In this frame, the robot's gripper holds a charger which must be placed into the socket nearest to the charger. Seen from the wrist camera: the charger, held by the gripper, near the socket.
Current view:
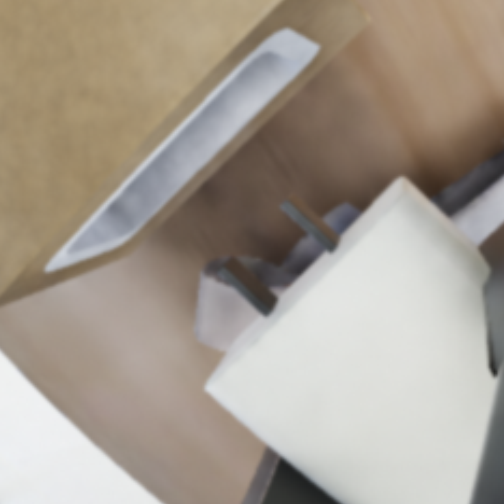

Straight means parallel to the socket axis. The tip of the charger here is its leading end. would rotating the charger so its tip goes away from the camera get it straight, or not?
yes
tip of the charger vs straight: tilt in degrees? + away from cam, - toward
-4°
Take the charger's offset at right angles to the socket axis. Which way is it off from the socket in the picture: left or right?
Right
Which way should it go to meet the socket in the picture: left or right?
Left
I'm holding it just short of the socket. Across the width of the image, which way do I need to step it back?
To the left.
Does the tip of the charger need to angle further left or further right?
Further right
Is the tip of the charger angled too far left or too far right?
Too far left
